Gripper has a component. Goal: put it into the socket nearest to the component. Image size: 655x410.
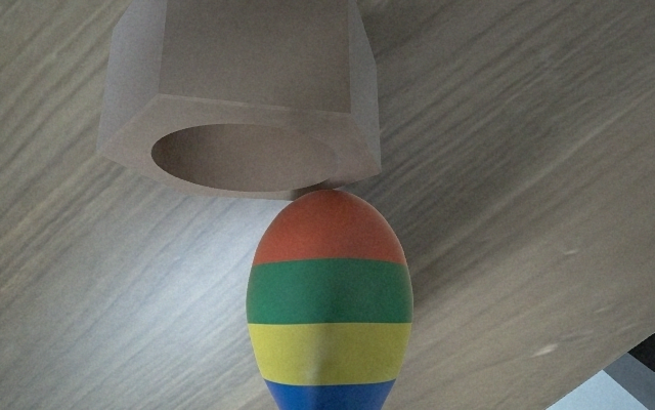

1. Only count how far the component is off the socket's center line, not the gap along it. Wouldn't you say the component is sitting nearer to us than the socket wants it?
No
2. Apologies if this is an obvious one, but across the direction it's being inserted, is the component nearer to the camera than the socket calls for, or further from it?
further
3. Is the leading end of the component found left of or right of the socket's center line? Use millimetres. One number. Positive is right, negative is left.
+27.0
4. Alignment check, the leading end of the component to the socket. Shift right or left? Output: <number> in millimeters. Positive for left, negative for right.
+27.0
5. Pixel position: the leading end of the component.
(328, 192)
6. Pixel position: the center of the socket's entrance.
(249, 164)
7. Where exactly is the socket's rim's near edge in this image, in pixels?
(238, 123)
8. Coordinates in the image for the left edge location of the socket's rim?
(155, 163)
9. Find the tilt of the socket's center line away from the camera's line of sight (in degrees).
69.3
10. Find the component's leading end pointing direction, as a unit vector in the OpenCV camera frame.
[-0.01, -0.96, 0.29]
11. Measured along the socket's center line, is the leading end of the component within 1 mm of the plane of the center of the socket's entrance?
yes
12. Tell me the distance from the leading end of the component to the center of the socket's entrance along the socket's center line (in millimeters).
0.4
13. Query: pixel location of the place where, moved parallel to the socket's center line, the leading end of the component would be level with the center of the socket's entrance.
(328, 191)
